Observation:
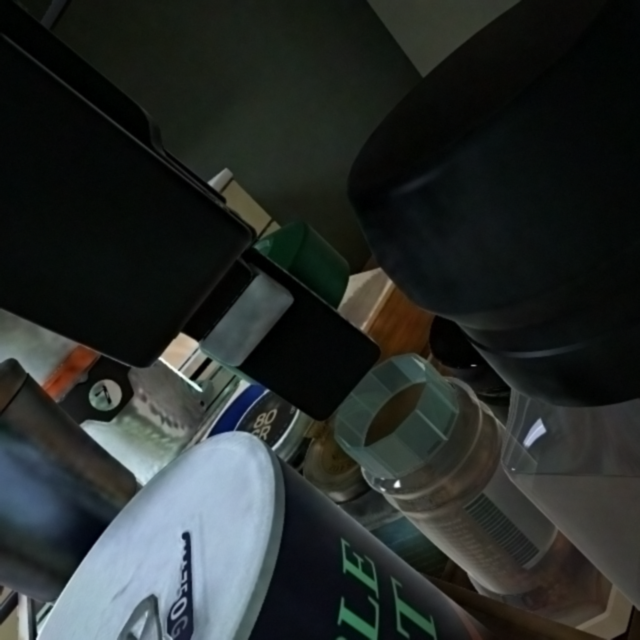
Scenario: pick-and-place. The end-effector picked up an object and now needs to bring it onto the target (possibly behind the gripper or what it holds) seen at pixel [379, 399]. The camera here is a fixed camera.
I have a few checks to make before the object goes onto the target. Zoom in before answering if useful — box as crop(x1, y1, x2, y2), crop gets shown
crop(170, 270, 480, 580)
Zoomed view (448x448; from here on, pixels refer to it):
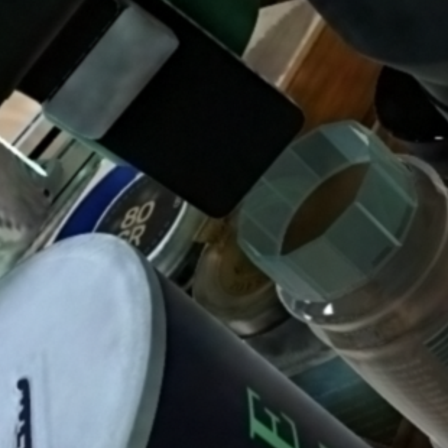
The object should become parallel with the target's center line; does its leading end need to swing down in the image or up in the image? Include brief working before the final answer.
Leading end at (181, 71)
10 mm back along its center line: (138, 38)
If it were straight, that would be at (142, 34)
The difference has a component of 5.4 px down in the image
At about 5.77 px/mm, that's 5.4 / 5.77 = 0.9 mm
Its back end leans asin(0.9 / 10) = 5° that way, so its leading end points up in the image
Answer: down
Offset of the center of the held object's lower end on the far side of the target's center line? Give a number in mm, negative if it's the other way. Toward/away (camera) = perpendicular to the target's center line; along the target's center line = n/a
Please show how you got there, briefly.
Leading end at (181, 71), target at (302, 187)
Gap along the axis ≈ 35.0 mm
Pushed straight on, it lands at (303, 189)
Its miss has a component of 1.6 px closer to the camera
Scale that way ≈ 2.75 px/mm
Offset = 1.6 / 2.75 = 0.6 mm
Answer: -0.6
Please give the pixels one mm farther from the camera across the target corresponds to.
2.7
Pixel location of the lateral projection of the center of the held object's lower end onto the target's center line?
(181, 70)
